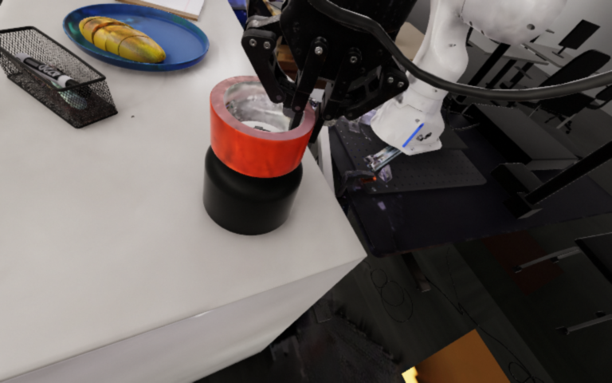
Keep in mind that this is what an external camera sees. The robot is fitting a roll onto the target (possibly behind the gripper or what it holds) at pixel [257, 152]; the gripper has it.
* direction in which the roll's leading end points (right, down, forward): [-0.27, 0.61, 0.74]
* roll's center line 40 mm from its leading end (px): (264, 112)
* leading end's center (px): (258, 143)

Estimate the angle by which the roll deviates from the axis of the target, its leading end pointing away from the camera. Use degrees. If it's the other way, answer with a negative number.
-1

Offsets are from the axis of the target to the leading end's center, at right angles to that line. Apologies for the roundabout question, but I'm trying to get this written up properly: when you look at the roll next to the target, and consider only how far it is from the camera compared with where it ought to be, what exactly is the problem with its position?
It's too close to the camera

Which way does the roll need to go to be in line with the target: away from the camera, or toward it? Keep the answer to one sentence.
It needs to go away from the camera.
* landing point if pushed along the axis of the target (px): (256, 158)
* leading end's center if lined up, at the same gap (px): (260, 137)

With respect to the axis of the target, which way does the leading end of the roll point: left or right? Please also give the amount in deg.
0 degrees
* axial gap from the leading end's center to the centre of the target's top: 23.2 mm
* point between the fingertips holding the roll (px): (301, 134)
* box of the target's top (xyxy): [221, 129, 291, 179]
